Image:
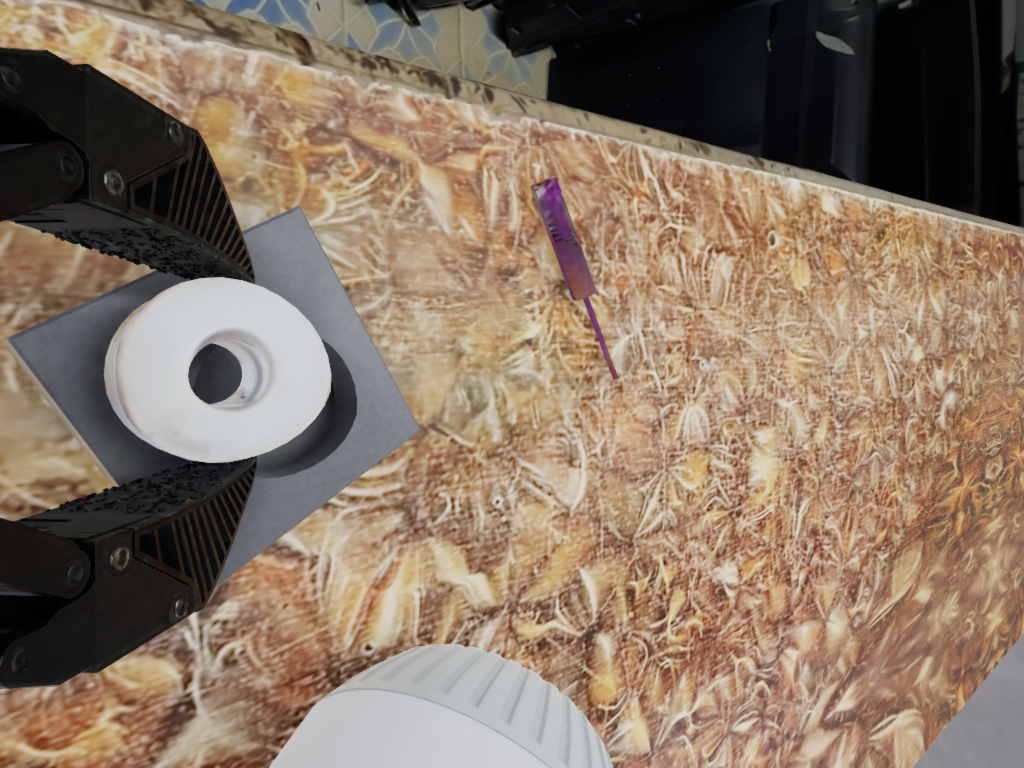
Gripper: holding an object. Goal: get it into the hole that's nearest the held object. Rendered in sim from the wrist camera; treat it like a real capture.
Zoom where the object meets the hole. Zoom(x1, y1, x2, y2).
zoom(0, 140, 550, 690)
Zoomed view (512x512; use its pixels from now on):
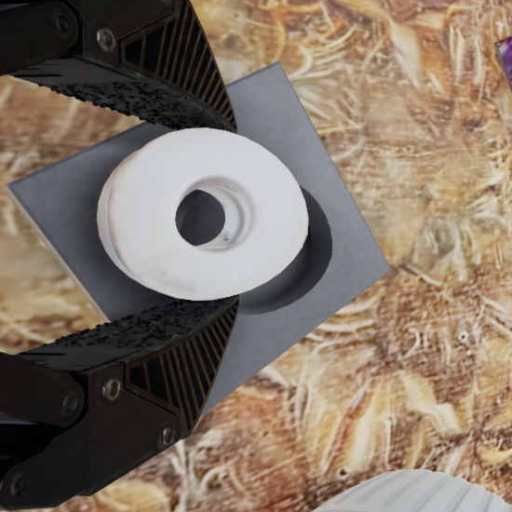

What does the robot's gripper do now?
Tilt the object's back end 4° away from the camera, pivoting on its leading end. Move the object 7.8 mm down in the image and 24.2 mm away from the camera. Then guide it straight in.
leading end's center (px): (195, 218)
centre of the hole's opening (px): (261, 244)
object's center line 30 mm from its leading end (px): (216, 218)
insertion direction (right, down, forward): [-0.64, -0.01, 0.77]
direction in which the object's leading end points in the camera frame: [-0.58, -0.01, 0.81]
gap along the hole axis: 4.8 mm
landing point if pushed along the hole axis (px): (191, 218)
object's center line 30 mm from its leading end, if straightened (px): (224, 218)
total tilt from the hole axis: 4°
